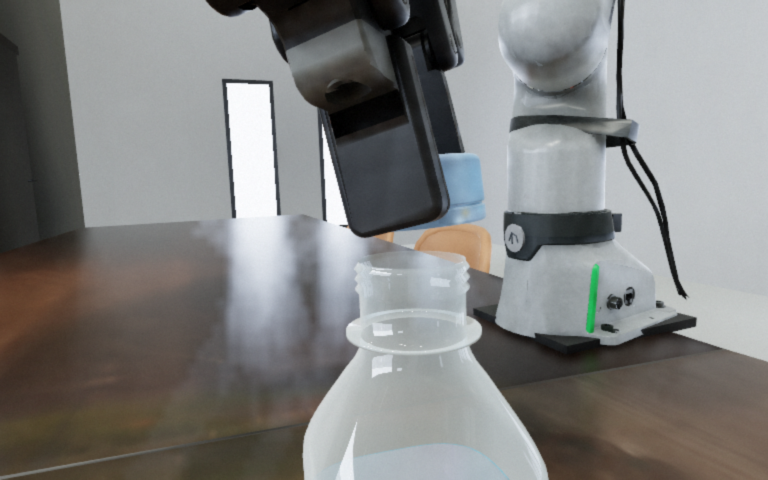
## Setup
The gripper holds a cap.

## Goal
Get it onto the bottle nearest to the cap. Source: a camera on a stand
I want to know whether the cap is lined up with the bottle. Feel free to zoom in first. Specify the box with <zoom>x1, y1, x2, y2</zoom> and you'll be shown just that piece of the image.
<zoom>280, 110, 540, 370</zoom>
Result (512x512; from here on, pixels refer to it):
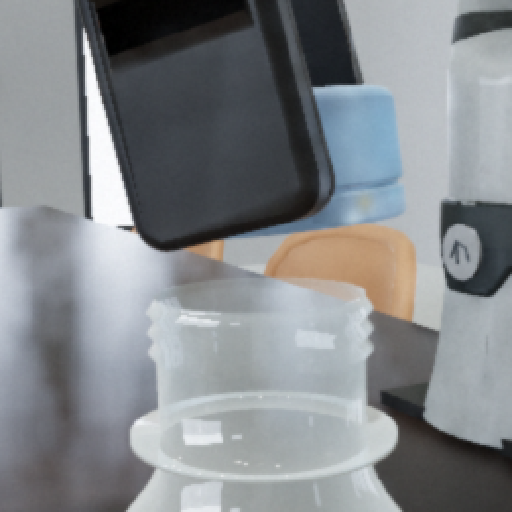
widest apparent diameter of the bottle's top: 225 px
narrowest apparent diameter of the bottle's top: 39 px
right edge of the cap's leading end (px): (405, 212)
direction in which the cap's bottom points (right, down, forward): [0.11, 0.99, 0.09]
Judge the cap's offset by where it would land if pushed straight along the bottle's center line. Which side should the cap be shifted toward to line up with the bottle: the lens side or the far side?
the lens side
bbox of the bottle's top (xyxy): [147, 280, 372, 320]
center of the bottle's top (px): (258, 298)
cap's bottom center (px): (281, 225)
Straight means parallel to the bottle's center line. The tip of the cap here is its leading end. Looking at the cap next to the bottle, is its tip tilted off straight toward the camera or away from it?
Its tip is tilted off toward the camera.
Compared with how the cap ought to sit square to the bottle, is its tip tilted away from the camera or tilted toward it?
Toward it
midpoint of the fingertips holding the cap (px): (285, 220)
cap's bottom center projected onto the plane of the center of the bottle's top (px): (283, 287)
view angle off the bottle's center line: 80.1°
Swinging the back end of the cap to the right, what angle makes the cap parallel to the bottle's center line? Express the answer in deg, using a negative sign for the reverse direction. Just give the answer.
4.6
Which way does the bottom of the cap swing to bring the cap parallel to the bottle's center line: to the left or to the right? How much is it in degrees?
4.6° left
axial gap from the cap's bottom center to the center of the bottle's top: 7.9 mm
